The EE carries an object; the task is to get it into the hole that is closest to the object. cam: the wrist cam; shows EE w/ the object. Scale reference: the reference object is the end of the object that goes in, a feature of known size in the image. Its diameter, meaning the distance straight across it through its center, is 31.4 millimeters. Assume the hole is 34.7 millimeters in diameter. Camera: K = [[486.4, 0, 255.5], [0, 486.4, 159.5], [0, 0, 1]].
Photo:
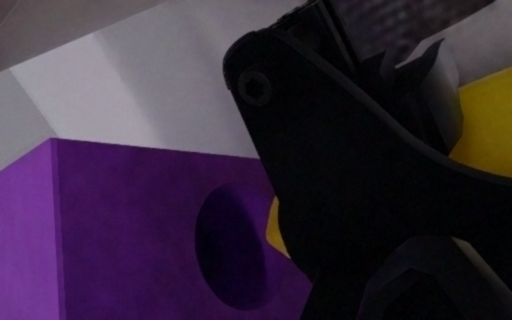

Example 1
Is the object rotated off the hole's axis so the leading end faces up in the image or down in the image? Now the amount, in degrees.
down, 9°

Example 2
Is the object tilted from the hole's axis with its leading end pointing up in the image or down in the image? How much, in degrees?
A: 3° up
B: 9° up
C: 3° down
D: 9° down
D

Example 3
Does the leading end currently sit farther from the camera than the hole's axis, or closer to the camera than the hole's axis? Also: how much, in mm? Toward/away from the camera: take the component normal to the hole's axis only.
farther, 3.5 mm

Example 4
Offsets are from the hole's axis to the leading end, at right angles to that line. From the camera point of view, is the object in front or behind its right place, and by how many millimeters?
Behind, 3.5 mm

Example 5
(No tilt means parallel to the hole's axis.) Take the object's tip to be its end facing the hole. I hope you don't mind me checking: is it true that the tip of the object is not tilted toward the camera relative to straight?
No

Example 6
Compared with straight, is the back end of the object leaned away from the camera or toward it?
Away from the camera

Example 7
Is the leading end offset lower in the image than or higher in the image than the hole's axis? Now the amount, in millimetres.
higher, 0.2 mm

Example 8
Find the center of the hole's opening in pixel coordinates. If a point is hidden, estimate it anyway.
[245, 244]

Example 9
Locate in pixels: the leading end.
[267, 238]

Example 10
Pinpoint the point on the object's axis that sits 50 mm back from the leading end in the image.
[451, 165]

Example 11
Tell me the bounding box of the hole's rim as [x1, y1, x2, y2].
[195, 182, 287, 310]

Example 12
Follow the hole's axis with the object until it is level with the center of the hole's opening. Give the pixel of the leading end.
[253, 241]
